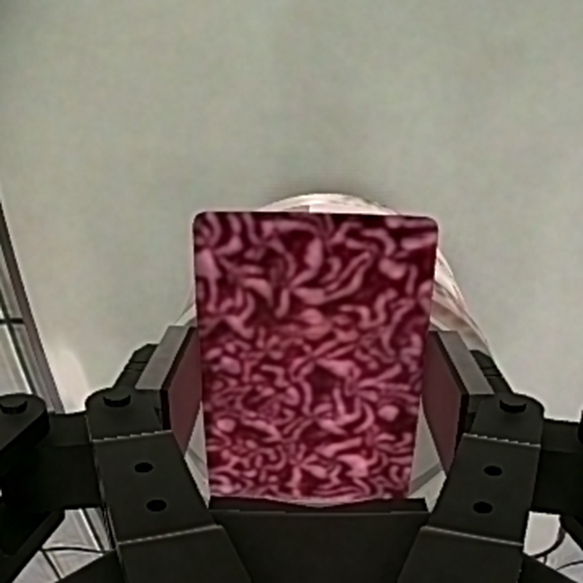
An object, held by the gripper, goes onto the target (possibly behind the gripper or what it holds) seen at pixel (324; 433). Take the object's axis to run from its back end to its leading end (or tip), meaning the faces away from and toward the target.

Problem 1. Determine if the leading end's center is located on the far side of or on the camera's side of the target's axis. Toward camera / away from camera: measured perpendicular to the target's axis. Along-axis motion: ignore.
Camera's side

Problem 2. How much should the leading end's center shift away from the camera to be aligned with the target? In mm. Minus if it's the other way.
24.4

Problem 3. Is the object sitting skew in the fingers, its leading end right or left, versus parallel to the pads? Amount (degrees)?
Hard to tell from this view: somewhere between 25° left and 4° right. A closer look or another angle would help.

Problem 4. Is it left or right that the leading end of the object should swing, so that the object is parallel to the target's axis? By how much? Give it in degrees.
0°

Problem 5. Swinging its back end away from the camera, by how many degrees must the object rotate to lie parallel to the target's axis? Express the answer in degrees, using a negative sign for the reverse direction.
5
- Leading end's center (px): (309, 375)
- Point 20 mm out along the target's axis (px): (327, 485)
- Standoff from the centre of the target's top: 4.4 mm
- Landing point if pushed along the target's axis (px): (309, 364)
